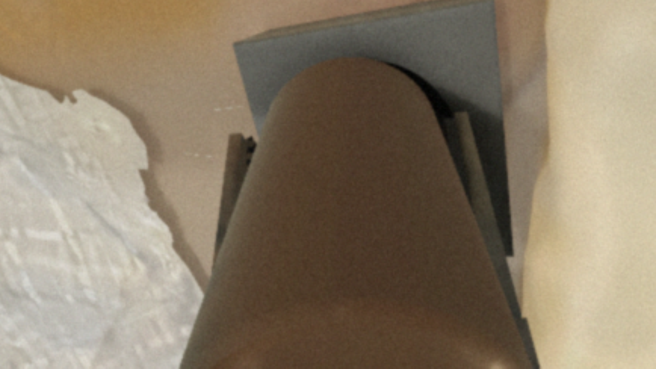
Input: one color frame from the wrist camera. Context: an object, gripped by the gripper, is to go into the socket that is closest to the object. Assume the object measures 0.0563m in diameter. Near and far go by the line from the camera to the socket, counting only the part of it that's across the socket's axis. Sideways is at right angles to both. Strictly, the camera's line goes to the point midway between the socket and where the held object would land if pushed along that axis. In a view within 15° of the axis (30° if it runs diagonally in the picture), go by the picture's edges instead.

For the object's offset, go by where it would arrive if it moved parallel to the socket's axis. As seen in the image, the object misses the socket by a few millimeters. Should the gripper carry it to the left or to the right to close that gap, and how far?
To the right, 6.4 mm
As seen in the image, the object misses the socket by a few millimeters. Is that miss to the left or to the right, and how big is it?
To the left, 6.4 mm
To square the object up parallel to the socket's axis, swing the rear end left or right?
left
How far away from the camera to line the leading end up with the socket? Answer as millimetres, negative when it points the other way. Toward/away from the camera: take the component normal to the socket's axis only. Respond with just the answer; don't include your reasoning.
0.3
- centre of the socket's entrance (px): (371, 145)
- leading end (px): (350, 142)
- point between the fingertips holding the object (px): (348, 137)
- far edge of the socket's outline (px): (334, 205)
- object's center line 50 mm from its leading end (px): (352, 227)
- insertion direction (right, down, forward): [0.26, -0.39, 0.89]
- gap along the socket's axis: 6.7 mm
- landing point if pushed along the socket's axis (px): (355, 134)
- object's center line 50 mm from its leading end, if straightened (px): (296, 223)
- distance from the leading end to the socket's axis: 6.4 mm
